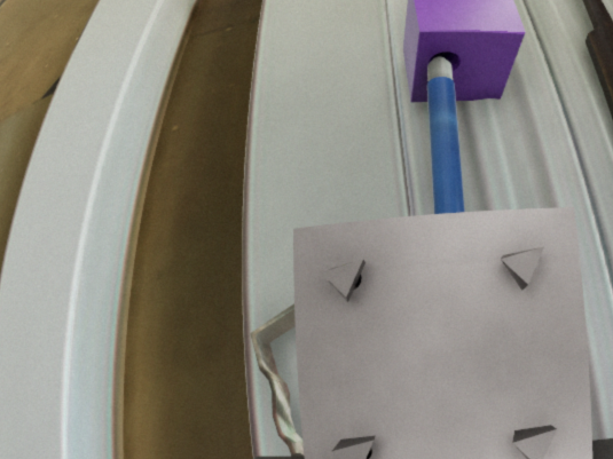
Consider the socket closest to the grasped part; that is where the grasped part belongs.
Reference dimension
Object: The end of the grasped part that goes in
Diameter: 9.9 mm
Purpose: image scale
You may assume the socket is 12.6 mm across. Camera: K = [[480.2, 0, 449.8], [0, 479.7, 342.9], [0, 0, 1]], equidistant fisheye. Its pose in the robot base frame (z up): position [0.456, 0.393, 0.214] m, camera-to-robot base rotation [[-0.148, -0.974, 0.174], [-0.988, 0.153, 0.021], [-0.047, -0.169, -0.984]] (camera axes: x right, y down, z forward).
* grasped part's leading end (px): (439, 60)
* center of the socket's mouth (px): (444, 62)
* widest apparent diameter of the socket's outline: 33 px
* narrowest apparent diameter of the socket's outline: 21 px
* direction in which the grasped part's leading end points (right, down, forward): [-0.06, -0.99, 0.11]
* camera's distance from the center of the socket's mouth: 19.6 cm
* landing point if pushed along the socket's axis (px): (438, 56)

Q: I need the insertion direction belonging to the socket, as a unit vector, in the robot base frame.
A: [1.00, 0.00, 0.00]

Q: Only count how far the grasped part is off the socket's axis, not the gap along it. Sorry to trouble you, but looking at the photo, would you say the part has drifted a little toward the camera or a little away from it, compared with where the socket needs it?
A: toward

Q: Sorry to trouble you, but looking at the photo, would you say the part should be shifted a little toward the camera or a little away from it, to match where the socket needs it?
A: away

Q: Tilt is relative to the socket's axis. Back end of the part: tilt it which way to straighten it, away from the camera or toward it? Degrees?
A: Toward the camera, 3°

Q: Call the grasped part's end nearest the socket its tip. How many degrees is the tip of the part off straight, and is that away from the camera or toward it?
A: 3°, toward the camera

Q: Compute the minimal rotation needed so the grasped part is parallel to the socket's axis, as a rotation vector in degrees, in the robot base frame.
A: [0, 4, 5]

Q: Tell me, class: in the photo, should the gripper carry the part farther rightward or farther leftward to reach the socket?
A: It should carry it farther rightward.

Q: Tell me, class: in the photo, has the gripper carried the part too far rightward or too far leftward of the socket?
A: It has carried it too far leftward.

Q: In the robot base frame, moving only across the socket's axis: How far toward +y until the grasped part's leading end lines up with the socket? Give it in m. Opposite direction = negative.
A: -0.0021

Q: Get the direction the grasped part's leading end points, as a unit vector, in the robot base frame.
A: [0.99, -0.09, 0.06]

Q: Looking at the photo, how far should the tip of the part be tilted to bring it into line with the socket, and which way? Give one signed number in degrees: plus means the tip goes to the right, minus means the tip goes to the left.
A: -5°

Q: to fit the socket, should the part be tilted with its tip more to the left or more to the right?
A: left
